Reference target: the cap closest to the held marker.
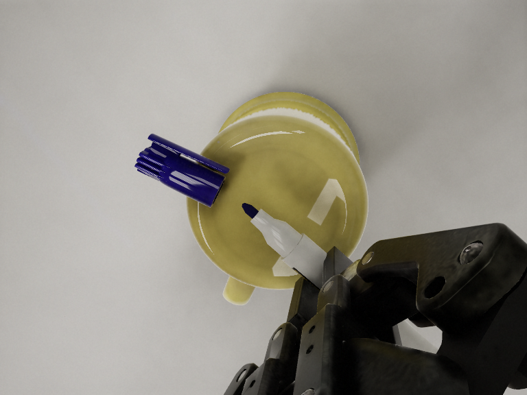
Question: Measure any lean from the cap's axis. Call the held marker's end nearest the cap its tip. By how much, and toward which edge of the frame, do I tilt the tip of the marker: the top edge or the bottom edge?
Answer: 15° toward the bottom edge
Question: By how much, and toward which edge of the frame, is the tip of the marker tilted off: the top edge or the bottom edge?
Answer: 15° toward the top edge
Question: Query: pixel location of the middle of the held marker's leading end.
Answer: (242, 203)
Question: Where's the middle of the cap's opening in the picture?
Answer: (218, 192)
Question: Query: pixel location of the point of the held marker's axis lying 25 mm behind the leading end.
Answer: (286, 241)
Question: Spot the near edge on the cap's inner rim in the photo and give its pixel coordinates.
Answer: (217, 192)
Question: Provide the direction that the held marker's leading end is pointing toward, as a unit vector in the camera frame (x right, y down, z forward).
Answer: [-0.76, -0.65, -0.06]
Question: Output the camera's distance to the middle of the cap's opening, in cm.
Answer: 19.6 cm
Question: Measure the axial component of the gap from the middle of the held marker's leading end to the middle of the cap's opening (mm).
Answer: 11.8
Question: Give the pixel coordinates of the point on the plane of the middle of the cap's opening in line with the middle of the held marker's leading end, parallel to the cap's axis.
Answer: (217, 191)
